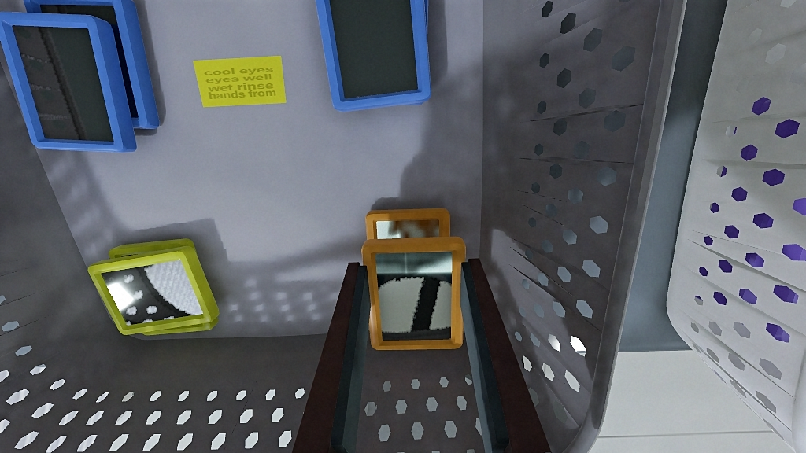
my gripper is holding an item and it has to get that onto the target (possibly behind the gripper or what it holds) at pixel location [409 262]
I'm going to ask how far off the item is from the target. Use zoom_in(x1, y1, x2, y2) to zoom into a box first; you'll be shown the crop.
zoom_in(310, 190, 510, 390)
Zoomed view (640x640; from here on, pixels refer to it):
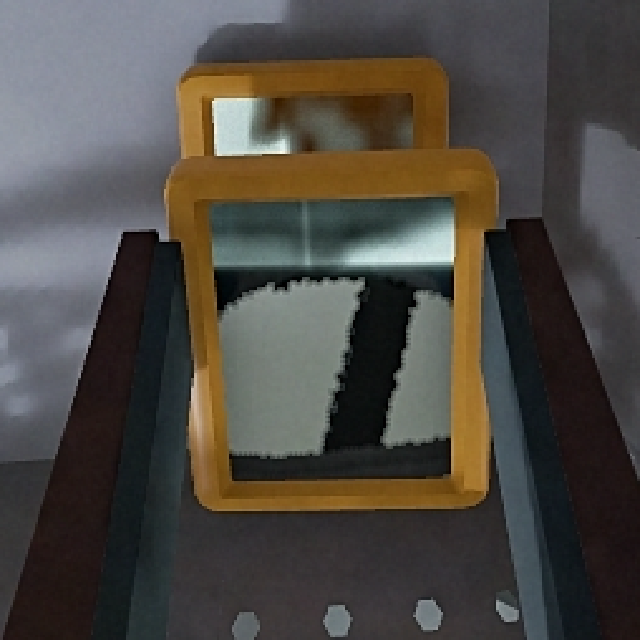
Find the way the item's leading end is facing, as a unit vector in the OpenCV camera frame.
[0.03, -0.34, 0.94]
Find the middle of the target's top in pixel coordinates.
(317, 231)
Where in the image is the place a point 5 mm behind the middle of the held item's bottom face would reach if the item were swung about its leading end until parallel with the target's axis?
(336, 343)
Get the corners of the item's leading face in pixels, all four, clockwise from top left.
(169, 154), (491, 144), (481, 475), (201, 480)
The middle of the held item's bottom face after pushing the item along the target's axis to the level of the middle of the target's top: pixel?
(331, 260)
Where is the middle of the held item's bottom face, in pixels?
(335, 324)
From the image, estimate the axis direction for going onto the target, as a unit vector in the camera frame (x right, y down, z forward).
[0.01, -0.28, 0.96]
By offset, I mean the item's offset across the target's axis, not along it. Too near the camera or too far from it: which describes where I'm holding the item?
Too far from it.
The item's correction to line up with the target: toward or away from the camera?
Toward
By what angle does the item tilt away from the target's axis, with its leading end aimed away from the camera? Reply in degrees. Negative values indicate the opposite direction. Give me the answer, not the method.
-4
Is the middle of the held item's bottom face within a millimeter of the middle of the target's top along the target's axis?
no
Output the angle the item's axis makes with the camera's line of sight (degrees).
33°
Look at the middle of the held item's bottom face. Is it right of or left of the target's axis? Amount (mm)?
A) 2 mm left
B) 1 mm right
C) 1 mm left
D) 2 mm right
D
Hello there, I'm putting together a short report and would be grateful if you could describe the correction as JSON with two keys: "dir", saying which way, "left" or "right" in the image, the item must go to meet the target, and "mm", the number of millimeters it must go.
{"dir": "left", "mm": 2}
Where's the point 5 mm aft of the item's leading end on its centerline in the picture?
(335, 345)
